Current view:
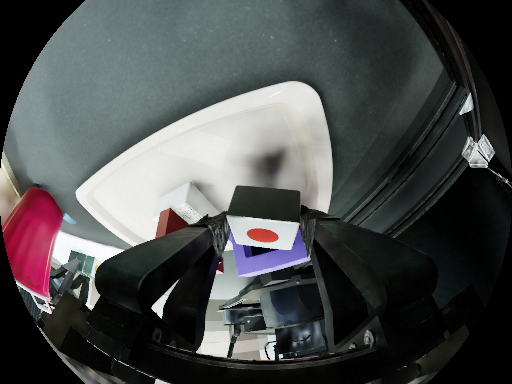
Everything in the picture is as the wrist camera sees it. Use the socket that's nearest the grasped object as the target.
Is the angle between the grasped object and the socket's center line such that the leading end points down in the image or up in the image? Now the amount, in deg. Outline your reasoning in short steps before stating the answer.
Leading end at [265, 234]
30 mm back along its center line: [263, 209]
If it were straight, that would be at [253, 221]
The difference has a component of 11.7 px up in the image
At about 1.74 px/mm, that's 11.7 / 1.74 = 6.7 mm
Its rear end leans asin(6.7 / 30) = 13° that way, so its leading end points down in the image
Answer: Down, 13°
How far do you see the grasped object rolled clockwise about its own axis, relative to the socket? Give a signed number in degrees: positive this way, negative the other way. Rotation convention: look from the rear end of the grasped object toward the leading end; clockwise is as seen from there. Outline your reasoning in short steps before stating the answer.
Across its leading end, its midline runs from [239, 231] to [292, 237]
Matched to the socket, that would run from [238, 239] to [291, 228]
So it's rolled about 20° clockwise
Answer: +20
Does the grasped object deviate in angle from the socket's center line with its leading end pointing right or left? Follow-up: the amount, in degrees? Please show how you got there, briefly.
Leading end at [265, 234]
30 mm back along its center line: [263, 209]
If it were straight, that would be at [253, 221]
The difference has a component of 10.3 px right
At about 1.81 px/mm, that's 10.3 / 1.81 = 5.7 mm
Its rear end leans asin(5.7 / 30) = 11° that way, so its leading end points left
Answer: Left, 11°
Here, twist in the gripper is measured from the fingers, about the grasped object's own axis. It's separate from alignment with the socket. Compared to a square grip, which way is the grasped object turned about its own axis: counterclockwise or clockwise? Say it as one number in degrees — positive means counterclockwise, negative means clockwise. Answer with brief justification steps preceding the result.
Across its leading end, its midline runs from [239, 231] to [292, 237]
Square in the fingers, that would run from [238, 234] to [292, 233]
So it's rolled about 8° clockwise
Answer: -8
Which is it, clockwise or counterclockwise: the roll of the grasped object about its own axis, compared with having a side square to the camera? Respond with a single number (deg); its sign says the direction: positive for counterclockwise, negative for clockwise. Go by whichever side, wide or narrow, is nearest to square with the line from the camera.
-11
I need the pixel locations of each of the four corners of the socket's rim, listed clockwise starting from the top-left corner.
[240, 232], [286, 217], [295, 244], [245, 258]
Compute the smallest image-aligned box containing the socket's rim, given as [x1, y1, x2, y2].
[240, 217, 295, 258]
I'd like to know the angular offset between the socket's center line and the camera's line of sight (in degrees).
17°
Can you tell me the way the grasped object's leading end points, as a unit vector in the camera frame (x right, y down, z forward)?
[0.07, 0.65, 0.76]
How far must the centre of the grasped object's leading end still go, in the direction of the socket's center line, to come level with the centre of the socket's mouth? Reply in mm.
Can't tell exactly from this far: probably 2 to 17 mm. A closer look would settle it.
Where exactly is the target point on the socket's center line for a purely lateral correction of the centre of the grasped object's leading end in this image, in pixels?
[262, 234]
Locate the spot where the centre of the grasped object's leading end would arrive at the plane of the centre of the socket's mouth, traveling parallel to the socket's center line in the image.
[268, 238]
